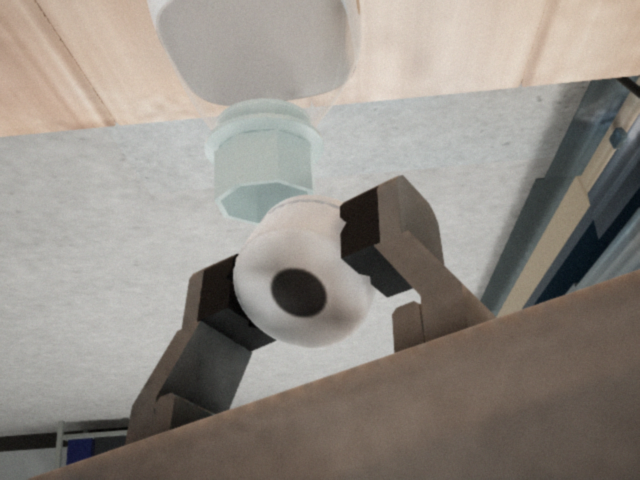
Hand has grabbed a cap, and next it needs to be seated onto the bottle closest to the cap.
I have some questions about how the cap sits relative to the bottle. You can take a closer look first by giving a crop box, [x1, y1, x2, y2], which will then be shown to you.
[160, 90, 510, 440]
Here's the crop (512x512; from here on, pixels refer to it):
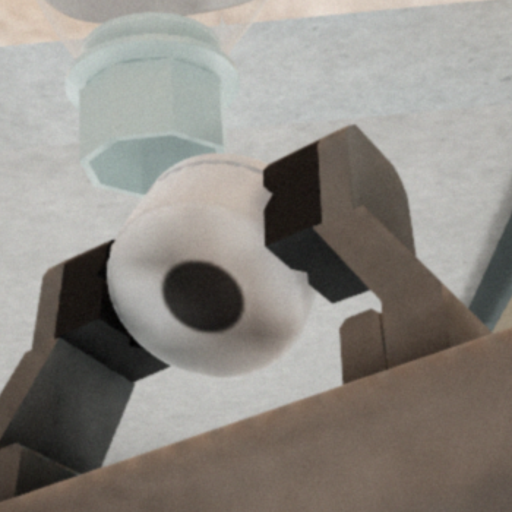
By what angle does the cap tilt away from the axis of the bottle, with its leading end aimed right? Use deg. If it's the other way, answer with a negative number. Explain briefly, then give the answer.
Leading end at (233, 239)
10 mm back along its center line: (216, 271)
If it were straight, that would be at (236, 297)
The difference has a component of 20.1 px left
At about 6.34 px/mm, that's 20.1 / 6.34 = 3.2 mm
Its back end leans asin(3.2 / 10) = 19° that way, so its leading end points right
So: 19
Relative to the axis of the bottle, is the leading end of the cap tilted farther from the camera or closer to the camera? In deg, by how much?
farther, 37°
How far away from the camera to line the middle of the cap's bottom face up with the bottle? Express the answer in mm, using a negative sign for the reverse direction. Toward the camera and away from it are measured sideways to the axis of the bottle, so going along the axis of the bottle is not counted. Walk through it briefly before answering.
Leading end at (233, 239), bottle at (156, 167)
Gap along the axis ≈ 15.4 mm
Pushed straight on, it lands at (227, 155)
Its miss has a component of 8.5 px closer to the camera
Scale that way ≈ 2.62 px/mm
Offset = 8.5 / 2.62 = 3.2 mm
So: 3.2
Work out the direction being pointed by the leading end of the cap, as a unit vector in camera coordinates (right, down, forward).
[0.26, -0.48, 0.84]
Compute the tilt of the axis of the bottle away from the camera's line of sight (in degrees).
64°
